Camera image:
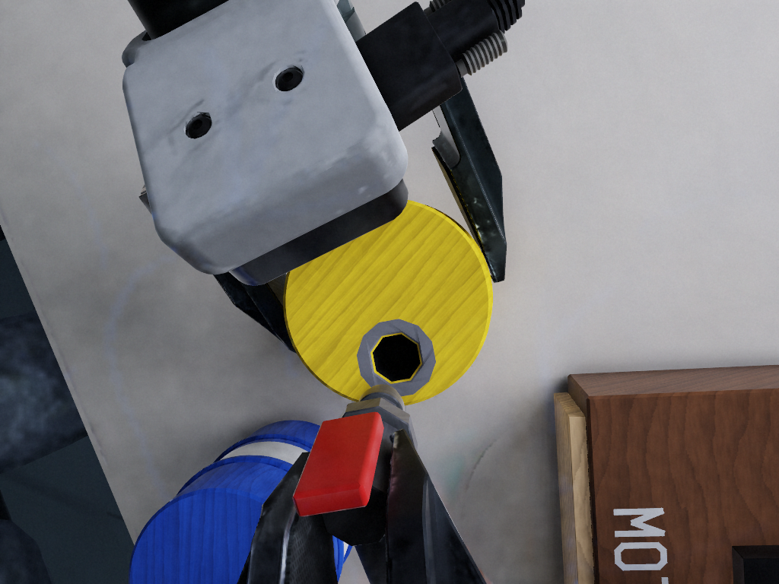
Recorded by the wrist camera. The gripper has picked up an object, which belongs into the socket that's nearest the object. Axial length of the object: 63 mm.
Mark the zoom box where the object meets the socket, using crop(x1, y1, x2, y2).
crop(300, 280, 520, 500)
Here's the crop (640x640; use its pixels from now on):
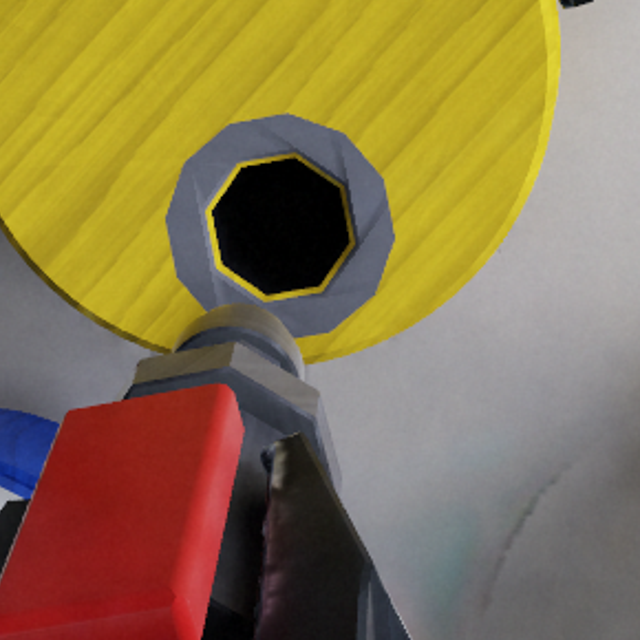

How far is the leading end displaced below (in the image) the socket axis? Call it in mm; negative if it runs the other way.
8.7

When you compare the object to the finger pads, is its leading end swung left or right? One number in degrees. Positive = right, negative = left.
0

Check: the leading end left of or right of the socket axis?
left

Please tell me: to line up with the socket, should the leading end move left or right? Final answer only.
right

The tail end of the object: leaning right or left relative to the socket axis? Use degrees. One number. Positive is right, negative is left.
1

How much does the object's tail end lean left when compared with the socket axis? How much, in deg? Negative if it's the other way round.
-1

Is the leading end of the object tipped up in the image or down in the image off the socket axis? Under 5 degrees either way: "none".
up

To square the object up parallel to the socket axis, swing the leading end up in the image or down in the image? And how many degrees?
14 degrees down

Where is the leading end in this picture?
(241, 350)

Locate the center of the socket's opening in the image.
(280, 228)

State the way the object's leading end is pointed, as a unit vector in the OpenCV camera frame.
[0.09, -0.29, 0.95]

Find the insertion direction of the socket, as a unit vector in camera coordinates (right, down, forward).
[0.11, -0.05, 0.99]

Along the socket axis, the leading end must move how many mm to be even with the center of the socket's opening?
Can't tell exactly from nearly end-on: probably 5 to 25 mm. A look from the side would settle it.

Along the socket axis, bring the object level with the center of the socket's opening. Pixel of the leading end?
(261, 315)

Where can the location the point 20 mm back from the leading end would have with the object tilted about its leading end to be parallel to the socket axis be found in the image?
(210, 402)
